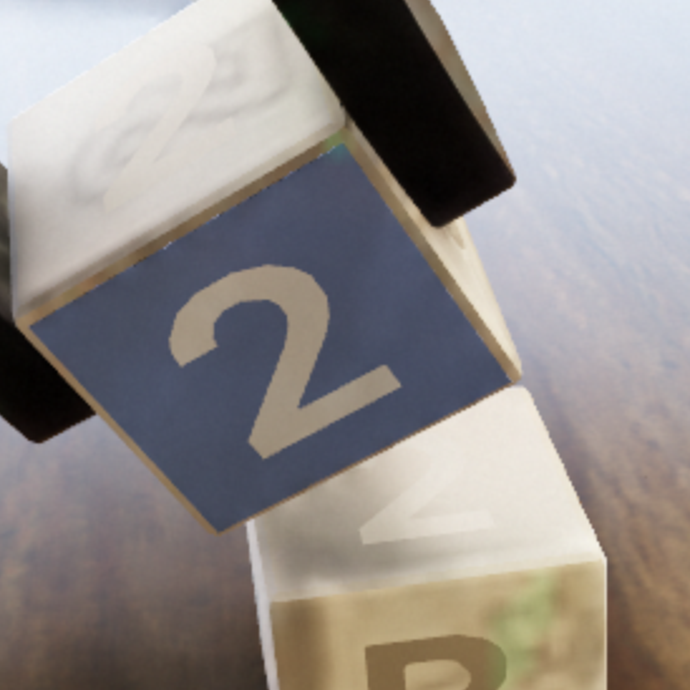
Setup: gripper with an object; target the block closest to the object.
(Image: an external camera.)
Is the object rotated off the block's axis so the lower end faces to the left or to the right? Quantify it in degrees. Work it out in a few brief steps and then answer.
Lower end at [336, 353]
20 mm back along its center line: [217, 201]
If it were straight, that would be at [318, 145]
The difference has a component of 103.4 px to the left
At about 12.26 px/mm, that's 103.4 / 12.26 = 8.4 mm
Its tail end leans asin(8.4 / 20) = 25° that way, so its lower end points to the right
Answer: Right, 25 deg
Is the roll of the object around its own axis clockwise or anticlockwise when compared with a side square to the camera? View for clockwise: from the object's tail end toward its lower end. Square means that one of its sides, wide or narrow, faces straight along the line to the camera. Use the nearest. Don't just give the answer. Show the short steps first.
Across its lower end, its midline runs from [195, 430] to [487, 272]
Square to the camera, that would run from [204, 455] to [472, 249]
So it's rolled about 15° clockwise
Answer: Clockwise
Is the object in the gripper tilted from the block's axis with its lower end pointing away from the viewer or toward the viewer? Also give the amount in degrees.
Away, 13 deg
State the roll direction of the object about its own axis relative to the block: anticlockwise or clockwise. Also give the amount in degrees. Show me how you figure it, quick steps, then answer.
Across its lower end, its midline runs from [195, 430] to [487, 272]
Matched to the block, that would run from [195, 433] to [486, 269]
So it's rolled about 2° clockwise
Answer: Clockwise, 2 deg
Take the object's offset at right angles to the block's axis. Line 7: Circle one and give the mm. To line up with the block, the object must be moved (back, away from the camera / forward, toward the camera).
Back, away from the camera, 1.9 mm
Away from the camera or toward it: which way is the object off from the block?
toward
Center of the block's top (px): [405, 483]
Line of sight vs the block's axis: 55 deg
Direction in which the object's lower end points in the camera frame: [0.57, 0.62, 0.54]
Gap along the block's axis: 15.6 mm
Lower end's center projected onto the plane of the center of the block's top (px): [350, 498]
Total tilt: 28 deg
